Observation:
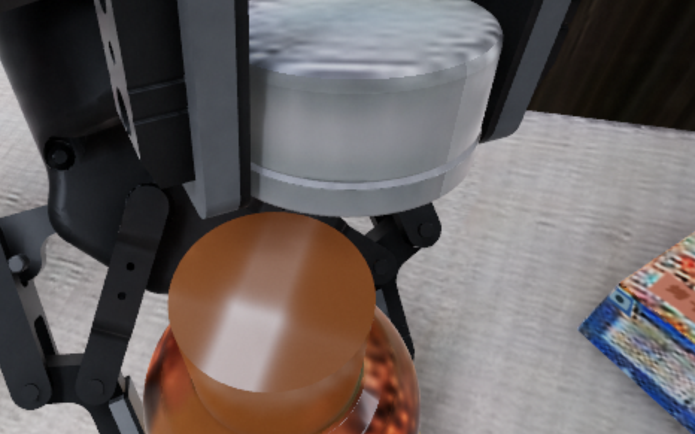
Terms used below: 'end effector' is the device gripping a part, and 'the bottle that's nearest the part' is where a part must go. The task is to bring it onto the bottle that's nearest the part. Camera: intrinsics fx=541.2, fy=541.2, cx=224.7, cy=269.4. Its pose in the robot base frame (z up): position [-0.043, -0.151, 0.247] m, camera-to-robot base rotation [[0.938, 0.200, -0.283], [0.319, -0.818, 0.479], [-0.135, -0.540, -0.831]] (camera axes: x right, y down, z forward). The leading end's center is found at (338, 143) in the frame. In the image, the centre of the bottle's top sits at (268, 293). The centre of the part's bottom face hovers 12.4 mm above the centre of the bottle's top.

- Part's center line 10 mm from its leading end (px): (343, 83)
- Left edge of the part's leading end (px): (214, 144)
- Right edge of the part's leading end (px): (469, 141)
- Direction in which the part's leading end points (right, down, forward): [0.06, 0.74, 0.67]
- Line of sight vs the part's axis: 61.0°
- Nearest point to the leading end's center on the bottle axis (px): (262, 250)
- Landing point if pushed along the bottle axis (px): (336, 193)
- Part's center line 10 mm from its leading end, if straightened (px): (341, 93)
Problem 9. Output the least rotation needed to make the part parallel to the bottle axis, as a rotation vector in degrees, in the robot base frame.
[15, 1, 0]
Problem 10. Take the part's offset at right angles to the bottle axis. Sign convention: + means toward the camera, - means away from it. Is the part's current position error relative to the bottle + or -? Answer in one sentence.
The error is -.
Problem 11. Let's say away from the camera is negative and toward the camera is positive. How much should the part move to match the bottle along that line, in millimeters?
+20.7 mm
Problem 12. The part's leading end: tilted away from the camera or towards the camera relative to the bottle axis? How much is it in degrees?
15.2° towards
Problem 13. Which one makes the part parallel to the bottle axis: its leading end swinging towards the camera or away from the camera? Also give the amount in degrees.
15.2° away
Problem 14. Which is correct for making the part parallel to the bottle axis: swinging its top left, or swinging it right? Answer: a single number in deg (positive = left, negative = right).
3.0
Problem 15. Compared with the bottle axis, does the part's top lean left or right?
Right
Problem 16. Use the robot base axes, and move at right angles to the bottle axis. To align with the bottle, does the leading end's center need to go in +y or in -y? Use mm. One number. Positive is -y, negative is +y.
23.1
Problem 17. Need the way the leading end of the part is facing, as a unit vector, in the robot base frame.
[0.02, -0.27, -0.96]
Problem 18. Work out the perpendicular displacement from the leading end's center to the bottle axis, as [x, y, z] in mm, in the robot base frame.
[-6.0, -23.1, 0.0]
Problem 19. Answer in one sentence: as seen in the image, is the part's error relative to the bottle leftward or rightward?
Its error is rightward.
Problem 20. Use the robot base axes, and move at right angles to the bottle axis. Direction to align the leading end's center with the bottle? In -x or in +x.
-x
